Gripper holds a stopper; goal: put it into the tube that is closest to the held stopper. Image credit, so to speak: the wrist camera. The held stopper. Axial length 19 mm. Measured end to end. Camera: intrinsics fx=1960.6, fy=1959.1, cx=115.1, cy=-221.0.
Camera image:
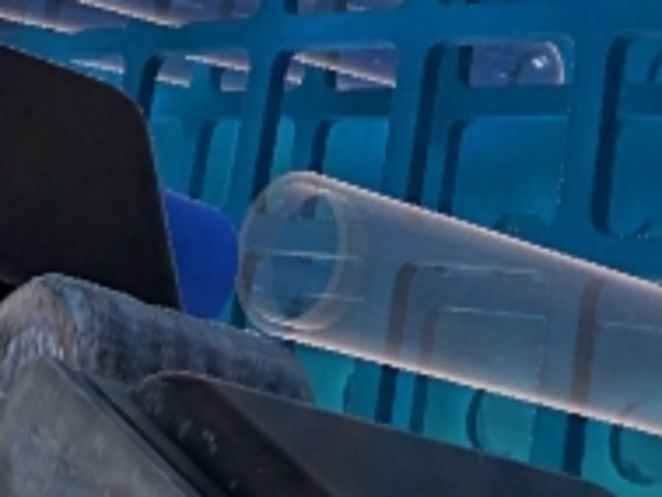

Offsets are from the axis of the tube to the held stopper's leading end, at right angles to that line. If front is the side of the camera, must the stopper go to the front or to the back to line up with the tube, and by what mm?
To the front, 6.5 mm.
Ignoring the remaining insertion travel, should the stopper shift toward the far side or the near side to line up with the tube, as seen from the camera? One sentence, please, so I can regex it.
It should shift toward the near side.
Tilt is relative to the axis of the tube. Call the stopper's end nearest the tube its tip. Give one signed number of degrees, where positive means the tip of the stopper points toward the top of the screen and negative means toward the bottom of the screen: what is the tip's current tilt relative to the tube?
-4.4
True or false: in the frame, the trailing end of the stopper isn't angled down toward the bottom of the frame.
True
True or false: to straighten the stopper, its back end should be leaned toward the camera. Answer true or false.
true
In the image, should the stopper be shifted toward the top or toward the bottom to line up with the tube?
Toward the top
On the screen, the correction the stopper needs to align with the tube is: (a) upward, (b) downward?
(a) upward
